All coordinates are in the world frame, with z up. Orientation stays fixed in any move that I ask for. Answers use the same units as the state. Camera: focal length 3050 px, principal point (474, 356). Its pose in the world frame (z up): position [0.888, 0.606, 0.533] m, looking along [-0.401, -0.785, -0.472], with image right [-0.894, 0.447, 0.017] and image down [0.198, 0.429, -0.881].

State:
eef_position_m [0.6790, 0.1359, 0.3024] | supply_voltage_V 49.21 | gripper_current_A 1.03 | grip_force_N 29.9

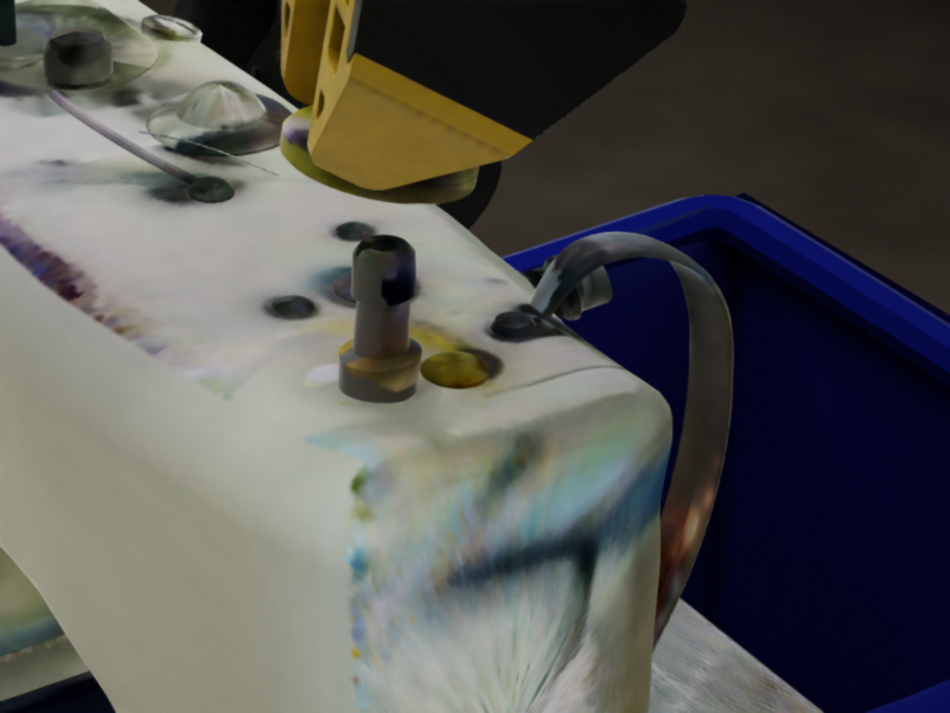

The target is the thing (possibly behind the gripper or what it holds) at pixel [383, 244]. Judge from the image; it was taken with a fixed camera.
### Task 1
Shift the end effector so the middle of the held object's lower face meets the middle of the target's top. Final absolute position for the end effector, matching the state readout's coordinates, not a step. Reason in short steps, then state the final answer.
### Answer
Now at [0.6790, 0.1359, 0.3024]
Move by [-0.0001, 0.0023, -0.0153]
x: 0.6790 - 0.0001 = 0.6789
y: 0.1359 + 0.0023 = 0.1382
z: 0.3024 - 0.0153 = 0.2871
So: [0.6789, 0.1382, 0.2871]
